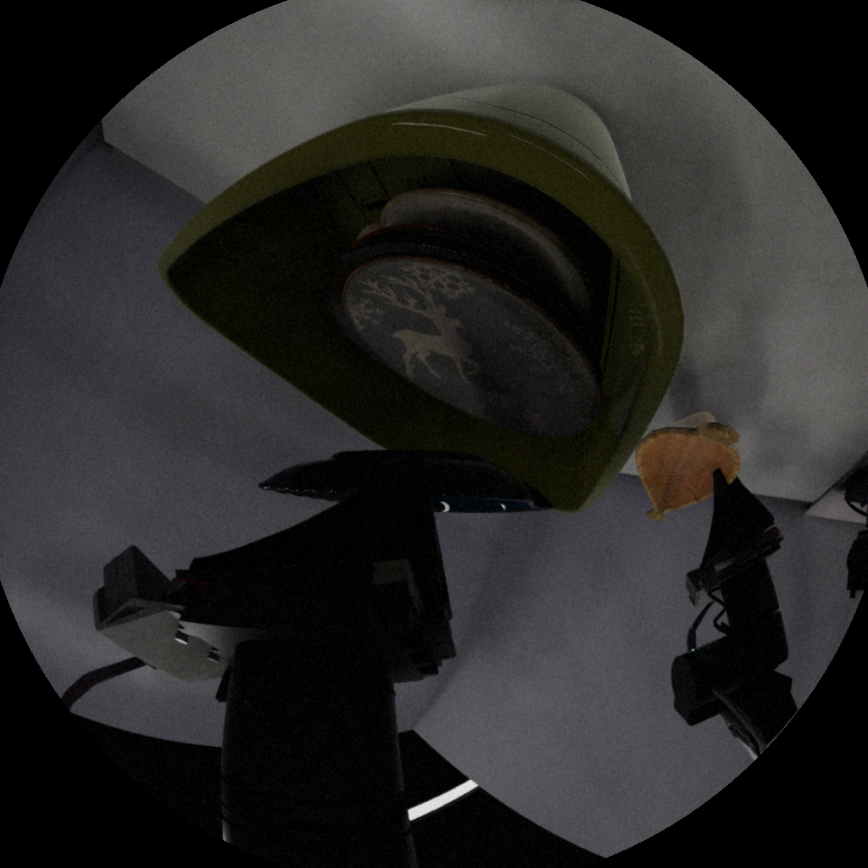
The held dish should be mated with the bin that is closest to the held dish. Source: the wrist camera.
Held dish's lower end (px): [429, 465]
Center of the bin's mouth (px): [416, 427]
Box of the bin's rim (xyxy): [152, 138, 720, 516]
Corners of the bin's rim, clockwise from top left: [152, 278], [720, 138], [576, 516], [390, 453]
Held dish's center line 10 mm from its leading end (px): [429, 478]
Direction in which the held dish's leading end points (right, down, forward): [0.04, -0.96, 0.29]
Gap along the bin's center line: 21 mm
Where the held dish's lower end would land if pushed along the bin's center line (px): [440, 440]
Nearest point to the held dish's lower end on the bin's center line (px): [404, 452]
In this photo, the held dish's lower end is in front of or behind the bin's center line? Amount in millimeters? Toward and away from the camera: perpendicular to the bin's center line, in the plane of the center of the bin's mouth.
Can't tell exactly from this view: somewhere between 6 mm behind and 21 mm behind. A closer look or another angle would help.
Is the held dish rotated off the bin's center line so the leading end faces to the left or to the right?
Left
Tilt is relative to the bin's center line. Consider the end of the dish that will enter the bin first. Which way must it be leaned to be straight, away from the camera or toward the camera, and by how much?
Toward the camera, 5°
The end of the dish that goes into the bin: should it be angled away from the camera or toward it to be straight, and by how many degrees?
Toward the camera, 5°
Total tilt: 21 degrees
